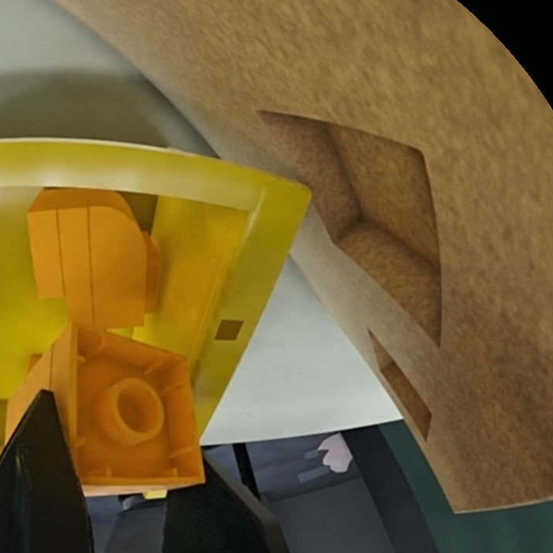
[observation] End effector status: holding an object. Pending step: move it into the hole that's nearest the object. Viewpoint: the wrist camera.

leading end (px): (141, 406)
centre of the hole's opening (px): (358, 217)
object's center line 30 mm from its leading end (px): (73, 439)
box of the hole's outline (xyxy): [253, 109, 440, 349]
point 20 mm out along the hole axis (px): (264, 289)
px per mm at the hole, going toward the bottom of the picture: 6.4
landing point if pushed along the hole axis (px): (370, 237)
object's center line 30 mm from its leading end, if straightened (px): (57, 463)
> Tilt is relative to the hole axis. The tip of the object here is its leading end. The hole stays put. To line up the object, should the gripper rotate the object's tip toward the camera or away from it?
Rotate the tip 16° away from the camera.
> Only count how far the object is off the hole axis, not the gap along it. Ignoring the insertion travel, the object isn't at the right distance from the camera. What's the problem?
It's too far from the camera.
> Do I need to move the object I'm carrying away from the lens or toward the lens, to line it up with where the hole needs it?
I need to move it toward the lens.
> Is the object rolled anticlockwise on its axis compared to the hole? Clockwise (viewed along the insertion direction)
no
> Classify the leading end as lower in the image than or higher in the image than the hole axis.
lower
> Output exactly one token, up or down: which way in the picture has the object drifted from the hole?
down
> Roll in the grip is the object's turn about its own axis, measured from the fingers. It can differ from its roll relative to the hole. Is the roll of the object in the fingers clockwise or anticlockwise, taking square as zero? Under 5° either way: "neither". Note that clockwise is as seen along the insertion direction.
clockwise
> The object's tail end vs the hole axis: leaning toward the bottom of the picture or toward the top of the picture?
up
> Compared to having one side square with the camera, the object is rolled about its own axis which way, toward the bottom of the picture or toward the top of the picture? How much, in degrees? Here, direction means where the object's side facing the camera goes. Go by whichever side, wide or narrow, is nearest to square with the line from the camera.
up, 29°
